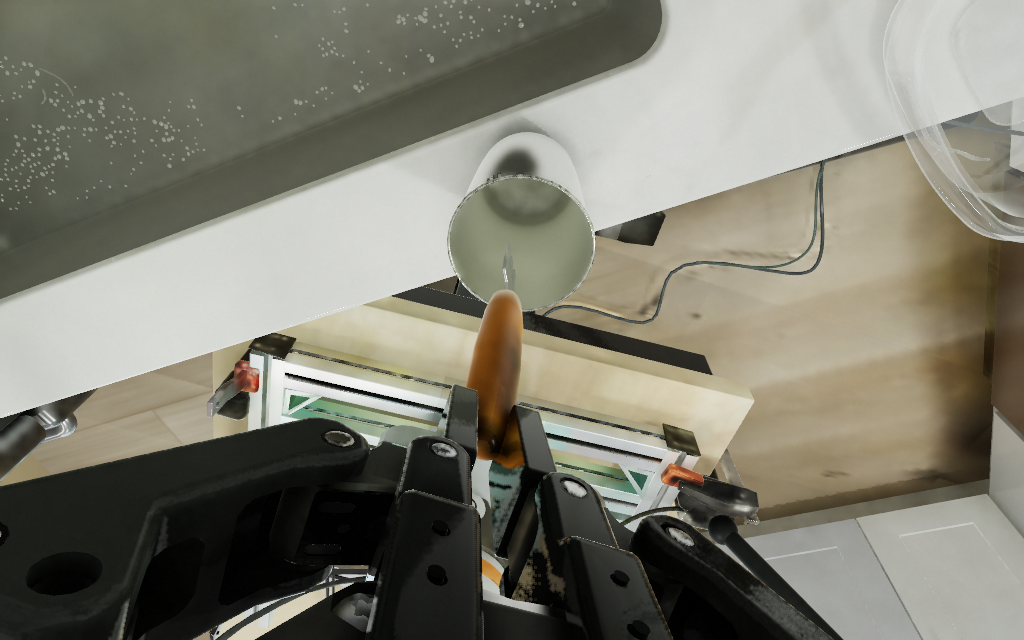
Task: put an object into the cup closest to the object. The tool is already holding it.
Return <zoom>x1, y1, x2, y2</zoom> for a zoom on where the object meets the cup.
<zoom>390, 70, 710, 390</zoom>
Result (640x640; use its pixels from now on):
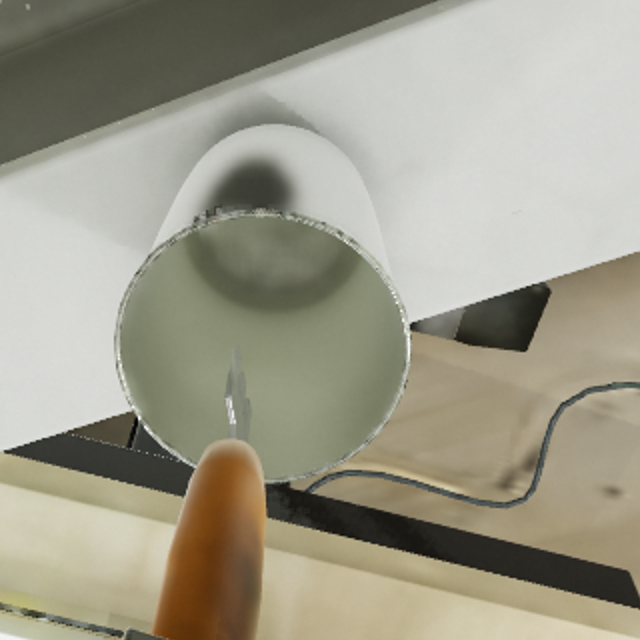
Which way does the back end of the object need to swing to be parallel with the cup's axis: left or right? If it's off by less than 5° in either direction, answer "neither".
neither
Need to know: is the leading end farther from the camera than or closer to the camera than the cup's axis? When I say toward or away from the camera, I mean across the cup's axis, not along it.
Closer
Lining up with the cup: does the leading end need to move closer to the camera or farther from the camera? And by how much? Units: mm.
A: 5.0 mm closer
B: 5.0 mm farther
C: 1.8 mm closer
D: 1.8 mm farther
B
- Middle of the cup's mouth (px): (261, 356)
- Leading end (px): (242, 378)
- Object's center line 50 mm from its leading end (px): (222, 504)
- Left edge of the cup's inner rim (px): (120, 341)
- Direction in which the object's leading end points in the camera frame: [0.07, -0.51, 0.85]
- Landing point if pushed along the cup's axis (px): (248, 334)
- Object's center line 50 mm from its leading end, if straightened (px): (226, 507)
